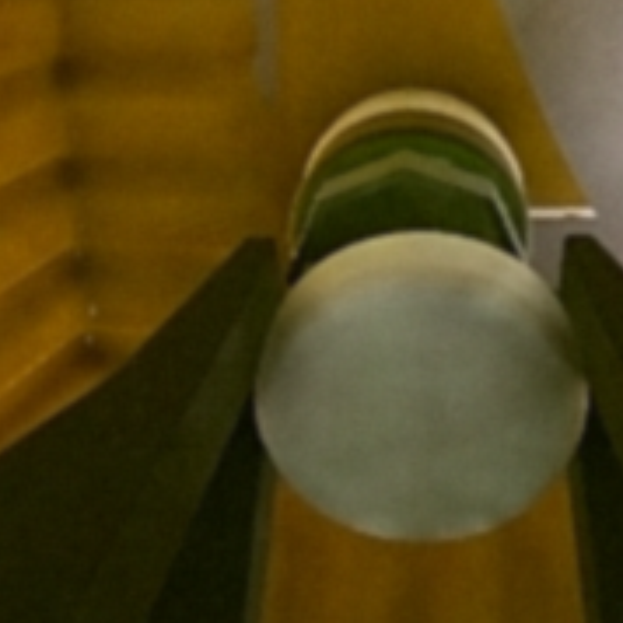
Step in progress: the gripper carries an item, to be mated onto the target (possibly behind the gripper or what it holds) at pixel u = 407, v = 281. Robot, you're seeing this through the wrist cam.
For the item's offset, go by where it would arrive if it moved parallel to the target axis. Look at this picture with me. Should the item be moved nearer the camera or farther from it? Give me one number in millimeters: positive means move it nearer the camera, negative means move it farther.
+5.4 mm
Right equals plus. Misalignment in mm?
1.8 mm
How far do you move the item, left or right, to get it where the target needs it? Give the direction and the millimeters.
1.8 mm left
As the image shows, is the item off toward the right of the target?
Yes
